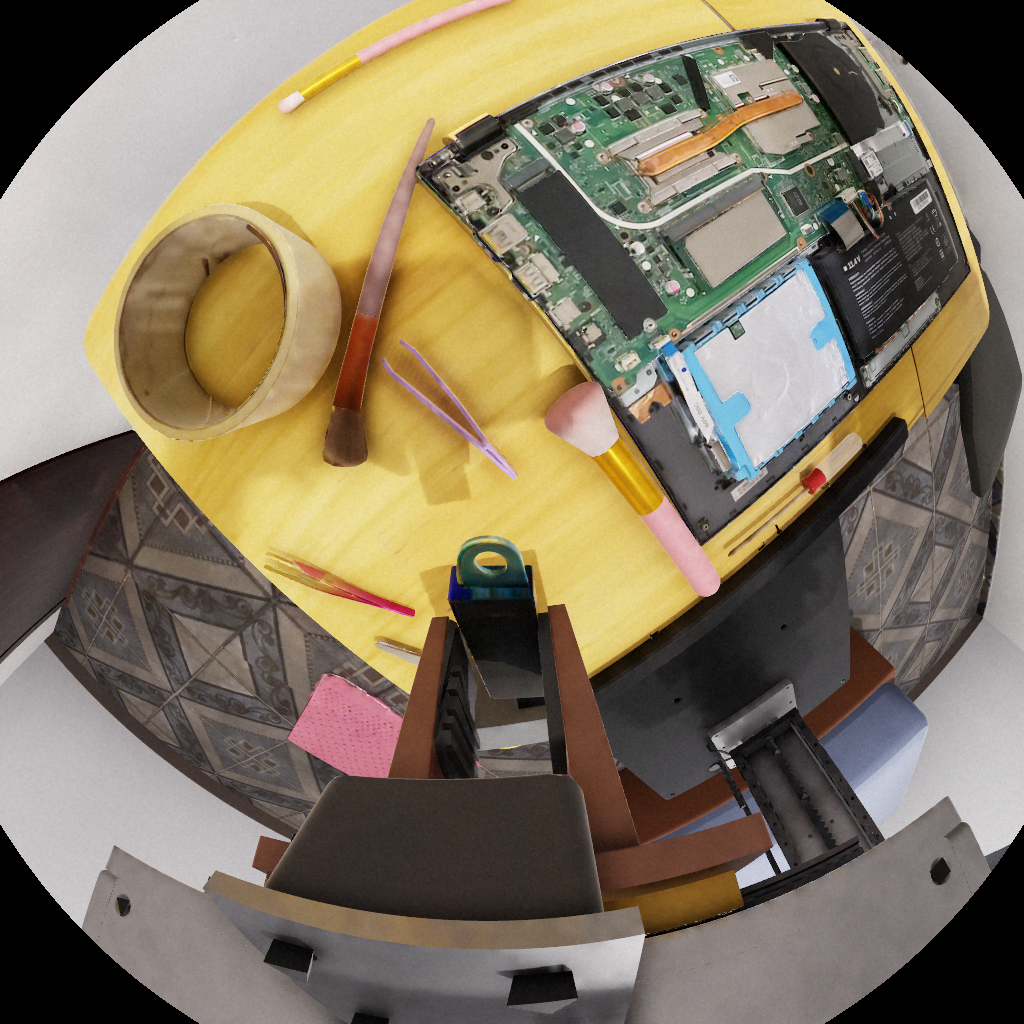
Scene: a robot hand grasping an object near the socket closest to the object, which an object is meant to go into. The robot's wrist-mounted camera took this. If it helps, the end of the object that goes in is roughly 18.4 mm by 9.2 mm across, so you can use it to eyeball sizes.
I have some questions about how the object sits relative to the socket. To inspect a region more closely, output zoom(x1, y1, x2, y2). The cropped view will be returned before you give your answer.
zoom(440, 540, 720, 820)
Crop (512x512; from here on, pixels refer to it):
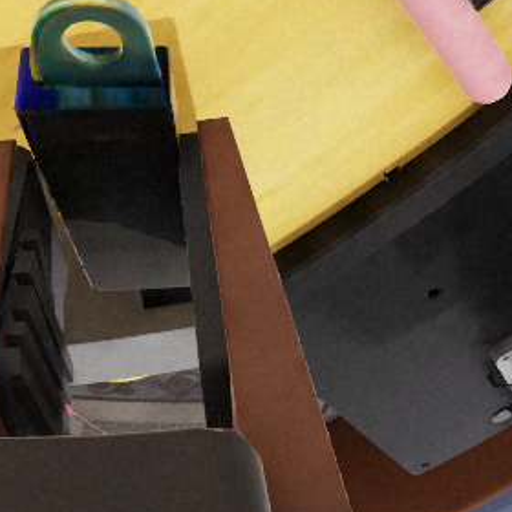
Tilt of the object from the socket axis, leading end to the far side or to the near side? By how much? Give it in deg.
3° to the near side
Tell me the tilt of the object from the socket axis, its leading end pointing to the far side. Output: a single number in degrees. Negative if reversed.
-3
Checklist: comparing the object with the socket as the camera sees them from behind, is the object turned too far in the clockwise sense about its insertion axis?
Yes
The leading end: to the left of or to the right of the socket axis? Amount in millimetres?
6 mm left
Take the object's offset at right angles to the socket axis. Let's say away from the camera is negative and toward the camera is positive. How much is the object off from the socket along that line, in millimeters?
+7 mm
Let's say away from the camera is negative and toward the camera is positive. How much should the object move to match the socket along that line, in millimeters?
-7 mm
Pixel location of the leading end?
(144, 266)
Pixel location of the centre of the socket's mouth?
(179, 282)
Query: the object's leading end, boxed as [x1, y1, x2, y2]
[92, 240, 197, 292]
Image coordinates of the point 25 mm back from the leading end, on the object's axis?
(127, 197)
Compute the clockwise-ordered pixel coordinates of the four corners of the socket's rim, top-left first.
(132, 268), (219, 253), (227, 294), (138, 310)
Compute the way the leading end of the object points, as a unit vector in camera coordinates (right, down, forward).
[0.11, 0.75, 0.65]
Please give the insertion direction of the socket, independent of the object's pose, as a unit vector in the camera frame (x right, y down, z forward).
[0.11, 0.71, 0.70]
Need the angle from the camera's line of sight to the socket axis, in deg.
20
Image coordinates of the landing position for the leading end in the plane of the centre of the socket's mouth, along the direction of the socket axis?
(159, 317)
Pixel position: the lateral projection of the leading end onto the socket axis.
(169, 225)
